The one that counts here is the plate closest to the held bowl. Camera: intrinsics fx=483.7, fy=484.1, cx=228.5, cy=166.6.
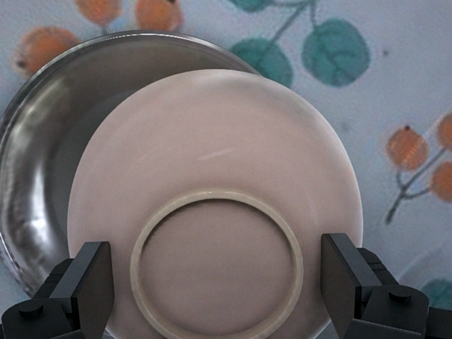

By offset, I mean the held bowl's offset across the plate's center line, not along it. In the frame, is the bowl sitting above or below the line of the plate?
Below

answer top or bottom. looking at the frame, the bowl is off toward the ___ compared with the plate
bottom

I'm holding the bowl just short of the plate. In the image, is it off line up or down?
down

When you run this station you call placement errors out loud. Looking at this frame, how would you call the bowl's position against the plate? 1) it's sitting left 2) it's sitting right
2

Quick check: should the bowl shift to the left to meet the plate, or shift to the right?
It should shift to the left.

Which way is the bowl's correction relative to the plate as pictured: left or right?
Left

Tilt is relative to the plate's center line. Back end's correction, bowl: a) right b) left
a

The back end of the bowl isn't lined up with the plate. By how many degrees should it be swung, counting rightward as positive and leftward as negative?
+3°

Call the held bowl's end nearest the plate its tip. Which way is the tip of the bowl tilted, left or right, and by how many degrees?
Right, 3 degrees

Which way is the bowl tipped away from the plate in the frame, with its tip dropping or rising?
rising
